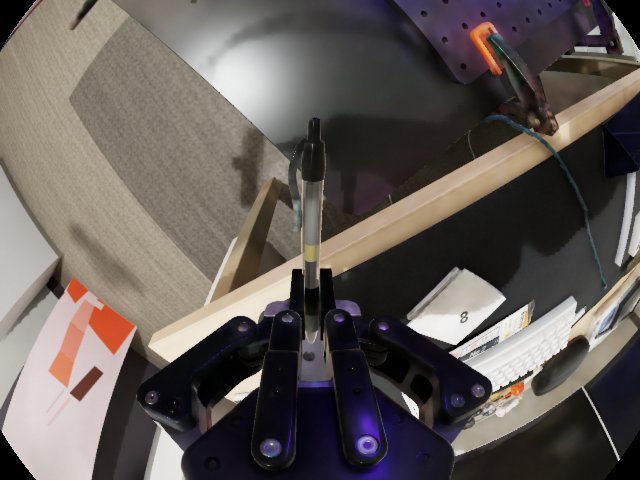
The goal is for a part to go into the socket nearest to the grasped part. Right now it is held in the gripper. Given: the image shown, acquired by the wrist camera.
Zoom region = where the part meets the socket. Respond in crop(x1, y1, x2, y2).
crop(260, 300, 360, 400)
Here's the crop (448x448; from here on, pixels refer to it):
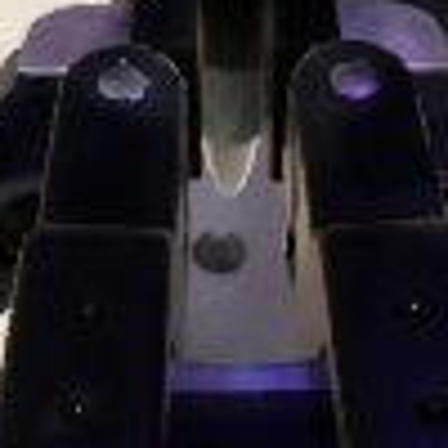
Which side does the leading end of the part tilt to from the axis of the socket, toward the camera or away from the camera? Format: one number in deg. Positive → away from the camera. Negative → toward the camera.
0
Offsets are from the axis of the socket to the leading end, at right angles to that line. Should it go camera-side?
No.
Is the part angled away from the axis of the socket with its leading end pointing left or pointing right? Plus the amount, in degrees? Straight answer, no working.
left, 1°
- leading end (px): [229, 187]
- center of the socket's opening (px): [219, 251]
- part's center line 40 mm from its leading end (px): [230, 11]
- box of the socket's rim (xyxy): [191, 229, 247, 274]
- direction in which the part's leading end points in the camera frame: [-0.03, 0.86, 0.51]
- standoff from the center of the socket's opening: 2.2 cm
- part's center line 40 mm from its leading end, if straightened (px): [225, 12]
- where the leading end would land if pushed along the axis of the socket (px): [231, 261]
